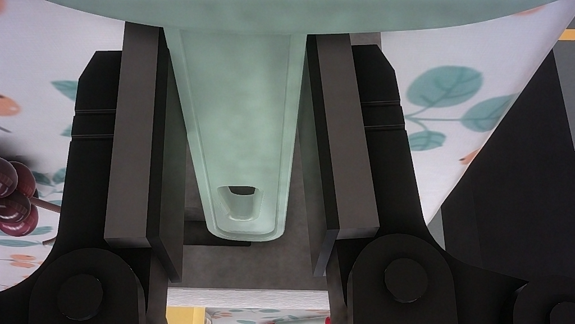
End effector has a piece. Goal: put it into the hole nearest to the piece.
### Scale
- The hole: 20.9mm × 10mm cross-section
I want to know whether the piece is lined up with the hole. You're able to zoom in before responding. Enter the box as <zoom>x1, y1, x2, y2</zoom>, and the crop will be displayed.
<zoom>100, 20, 350, 270</zoom>
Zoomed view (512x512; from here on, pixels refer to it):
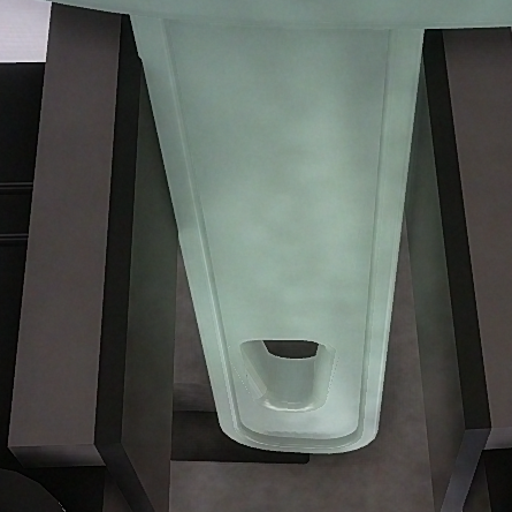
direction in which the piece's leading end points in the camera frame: [-0.07, 0.50, 0.86]
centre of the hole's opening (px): (226, 422)

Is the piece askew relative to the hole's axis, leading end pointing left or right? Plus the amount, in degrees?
left, 1°

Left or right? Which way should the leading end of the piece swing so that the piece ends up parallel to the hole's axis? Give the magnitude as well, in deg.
right, 1°
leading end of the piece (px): (301, 424)

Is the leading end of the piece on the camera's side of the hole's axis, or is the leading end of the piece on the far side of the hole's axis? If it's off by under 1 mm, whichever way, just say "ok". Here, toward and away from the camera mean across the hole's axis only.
camera's side

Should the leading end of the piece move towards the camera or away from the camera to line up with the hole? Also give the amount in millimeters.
away, 1 mm
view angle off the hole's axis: 17°
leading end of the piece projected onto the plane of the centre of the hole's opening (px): (301, 425)
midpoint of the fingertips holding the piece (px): (288, 124)

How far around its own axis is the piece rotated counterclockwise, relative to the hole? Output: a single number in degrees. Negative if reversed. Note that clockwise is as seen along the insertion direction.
-1
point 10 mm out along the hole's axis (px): (222, 397)

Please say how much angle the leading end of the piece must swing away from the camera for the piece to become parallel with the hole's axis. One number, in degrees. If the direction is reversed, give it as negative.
7

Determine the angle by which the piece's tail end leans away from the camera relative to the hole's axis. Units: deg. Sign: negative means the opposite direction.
7
